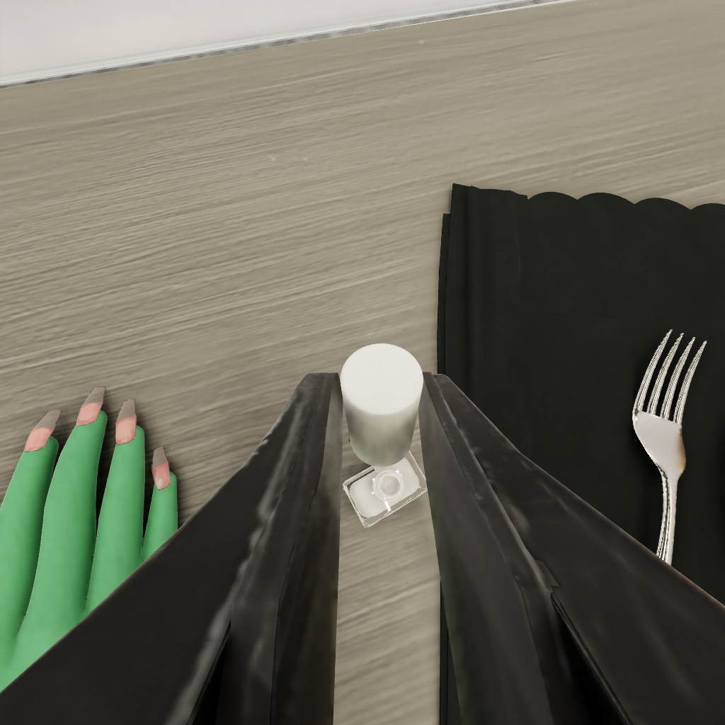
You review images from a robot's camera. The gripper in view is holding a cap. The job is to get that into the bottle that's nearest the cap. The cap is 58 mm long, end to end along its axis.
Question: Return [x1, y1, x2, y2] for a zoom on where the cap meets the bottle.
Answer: [310, 410, 410, 510]
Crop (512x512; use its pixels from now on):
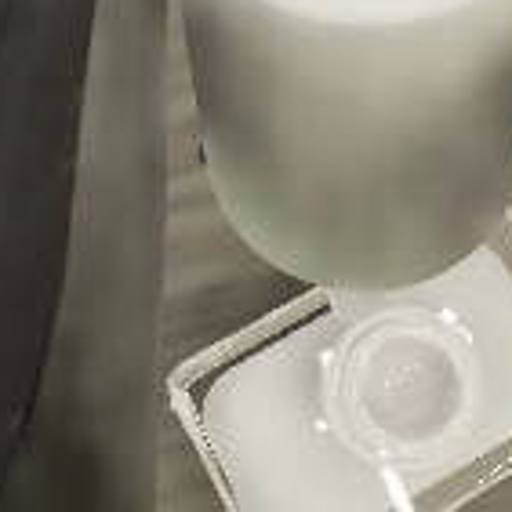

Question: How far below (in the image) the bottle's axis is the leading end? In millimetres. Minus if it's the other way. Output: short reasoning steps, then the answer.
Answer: Leading end at [360, 305], bottle at [410, 387]
Gap along the axis ≈ 26.7 mm
Pushed straight in, it lands at [330, 326]
Its miss has a component of 60.8 px toward the top of the picture
Scale that way ≈ 14.09 px/mm
Offset = 60.8 / 14.09 = 4.3 mm
Answer: -4.3

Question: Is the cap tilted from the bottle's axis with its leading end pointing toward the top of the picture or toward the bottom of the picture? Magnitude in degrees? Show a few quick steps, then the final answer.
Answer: Leading end at [360, 305]
30 mm back along its center line: [363, 115]
If it were straight, that would be at [414, 268]
The difference has a component of 155.5 px toward the top of the picture
At about 21.27 px/mm, that's 155.5 / 21.27 = 7.3 mm
Its back end leans asin(7.3 / 30) = 14° that way, so its leading end points toward the bottom of the picture
Answer: 14 deg down

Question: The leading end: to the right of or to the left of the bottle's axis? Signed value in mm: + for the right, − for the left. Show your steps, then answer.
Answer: Leading end at [360, 305], bottle at [410, 387]
Gap along the axis ≈ 26.7 mm
Pushed straight in, it lands at [330, 326]
Its miss has a component of 79.1 px to the left
Scale that way ≈ 13.44 px/mm
Offset = 79.1 / 13.44 = 5.9 mm
Answer: -5.9
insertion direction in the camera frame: [-0.04, 0.32, 0.95]
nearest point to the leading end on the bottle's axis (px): [458, 379]
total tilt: 15 deg
